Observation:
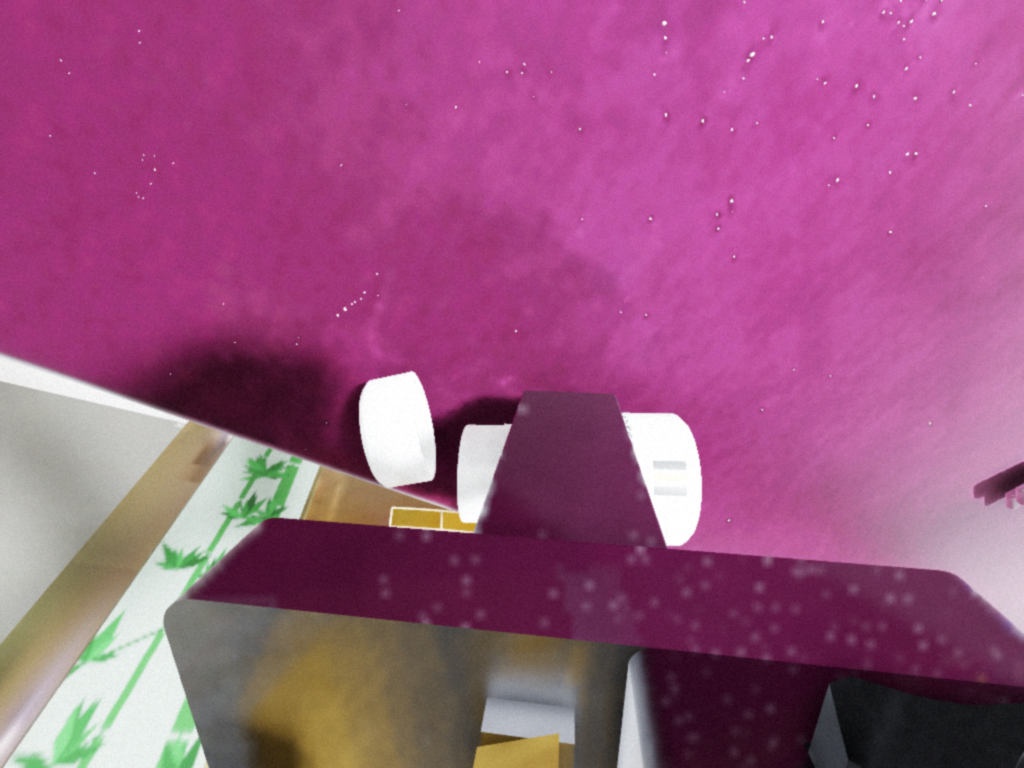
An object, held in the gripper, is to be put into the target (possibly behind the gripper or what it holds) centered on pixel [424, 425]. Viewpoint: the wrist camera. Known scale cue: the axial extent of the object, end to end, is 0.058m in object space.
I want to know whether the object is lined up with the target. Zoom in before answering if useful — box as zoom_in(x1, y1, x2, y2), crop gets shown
zoom_in(320, 290, 720, 690)
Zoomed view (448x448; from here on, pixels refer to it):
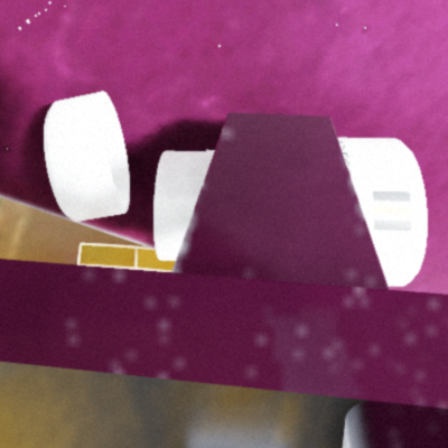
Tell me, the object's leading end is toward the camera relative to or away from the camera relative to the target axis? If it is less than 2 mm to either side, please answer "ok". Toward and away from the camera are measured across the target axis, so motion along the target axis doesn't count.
toward
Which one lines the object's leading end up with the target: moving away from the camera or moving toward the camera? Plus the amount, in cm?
away, 0.4 cm
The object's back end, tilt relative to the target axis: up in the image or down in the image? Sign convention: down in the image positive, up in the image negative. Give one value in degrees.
12
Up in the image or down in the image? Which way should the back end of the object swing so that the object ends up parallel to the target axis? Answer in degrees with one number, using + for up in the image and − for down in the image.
12
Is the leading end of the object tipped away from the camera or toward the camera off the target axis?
away
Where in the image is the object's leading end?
[162, 204]
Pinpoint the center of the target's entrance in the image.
[116, 151]
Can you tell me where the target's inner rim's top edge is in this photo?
[108, 100]
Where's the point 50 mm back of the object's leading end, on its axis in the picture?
[371, 209]
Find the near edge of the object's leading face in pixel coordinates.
[153, 209]
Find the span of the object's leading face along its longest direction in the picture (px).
109 px
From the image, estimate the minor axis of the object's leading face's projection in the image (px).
16 px
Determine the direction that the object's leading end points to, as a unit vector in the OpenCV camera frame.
[-1.00, -0.01, 0.05]
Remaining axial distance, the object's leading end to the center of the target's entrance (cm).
0.9 cm
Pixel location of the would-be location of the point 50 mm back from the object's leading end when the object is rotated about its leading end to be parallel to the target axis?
[362, 165]
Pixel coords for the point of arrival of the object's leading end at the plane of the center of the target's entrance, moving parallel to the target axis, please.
[124, 211]
